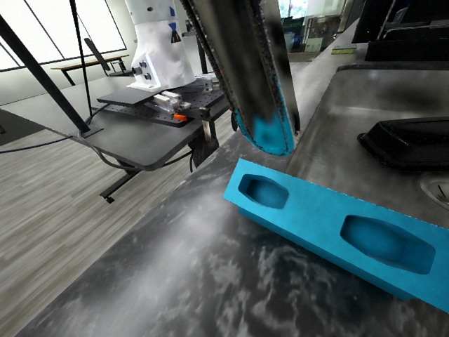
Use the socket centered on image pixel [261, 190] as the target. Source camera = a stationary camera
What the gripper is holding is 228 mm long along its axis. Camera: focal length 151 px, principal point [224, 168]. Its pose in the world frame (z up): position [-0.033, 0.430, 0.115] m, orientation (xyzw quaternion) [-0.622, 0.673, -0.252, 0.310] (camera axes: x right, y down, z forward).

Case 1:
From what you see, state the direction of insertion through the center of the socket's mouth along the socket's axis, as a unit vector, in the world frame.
[0.47, -0.33, -0.82]
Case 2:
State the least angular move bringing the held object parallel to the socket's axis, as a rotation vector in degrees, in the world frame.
[1, 3, -1]
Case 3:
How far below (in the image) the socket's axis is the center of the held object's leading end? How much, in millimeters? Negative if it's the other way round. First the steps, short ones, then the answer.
Leading end at [274, 148], socket at [261, 190]
Gap along the axis ≈ 12.2 mm
Pushed straight in, it lands at [276, 156]
Its miss has a component of 32.3 px up in the image
Scale that way ≈ 1.79 px/mm
Offset = 32.3 / 1.79 = 18.0 mm
Answer: -18.0
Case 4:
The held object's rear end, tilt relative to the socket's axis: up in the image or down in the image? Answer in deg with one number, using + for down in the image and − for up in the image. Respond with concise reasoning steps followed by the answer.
Leading end at [274, 148]
30 mm back along its center line: [264, 116]
If it were straight, that would be at [263, 112]
The difference has a component of 4.5 px down in the image
At about 2.9 px/mm, that's 4.5 / 2.9 = 1.6 mm
Its rear end leans asin(1.6 / 30) = 3° that way, so its leading end points up in the image
Answer: 3
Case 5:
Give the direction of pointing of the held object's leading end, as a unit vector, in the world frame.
[0.51, -0.33, -0.79]
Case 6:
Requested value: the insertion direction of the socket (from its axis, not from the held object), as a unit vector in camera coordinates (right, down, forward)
[0.40, 0.24, 0.88]
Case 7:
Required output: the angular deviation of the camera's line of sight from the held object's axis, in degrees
19
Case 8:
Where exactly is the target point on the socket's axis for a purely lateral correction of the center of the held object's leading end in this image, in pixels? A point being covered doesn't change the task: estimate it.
[257, 187]
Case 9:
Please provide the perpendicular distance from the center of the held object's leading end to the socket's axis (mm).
20.3
